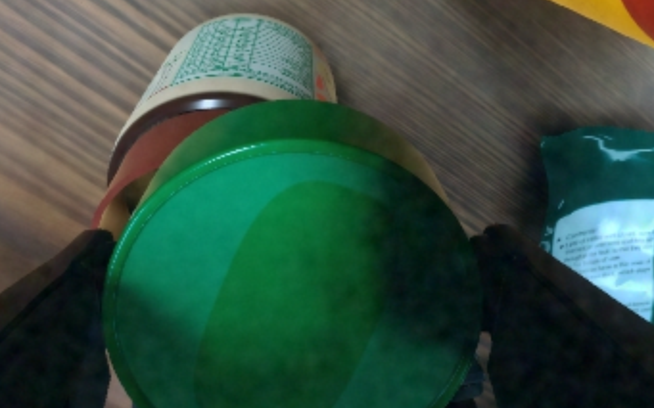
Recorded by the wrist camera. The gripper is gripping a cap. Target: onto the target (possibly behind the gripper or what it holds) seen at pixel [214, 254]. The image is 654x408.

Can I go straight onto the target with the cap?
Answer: Not yet. Tilt the cap's tail end 13° away from the camera, pivoting on its leading end. Shift the cap 17.9 mm left and 14.7 mm away from the camera. Then slide it straight on.

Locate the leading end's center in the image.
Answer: [295, 250]

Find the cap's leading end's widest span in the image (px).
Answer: 316 px

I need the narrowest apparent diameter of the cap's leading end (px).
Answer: 285 px

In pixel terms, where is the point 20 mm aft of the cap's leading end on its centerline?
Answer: [294, 318]

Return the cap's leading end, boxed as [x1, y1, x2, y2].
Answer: [135, 98, 451, 385]

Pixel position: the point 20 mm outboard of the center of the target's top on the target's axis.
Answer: [198, 331]

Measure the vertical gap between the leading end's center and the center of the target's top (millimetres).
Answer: 10.5 mm
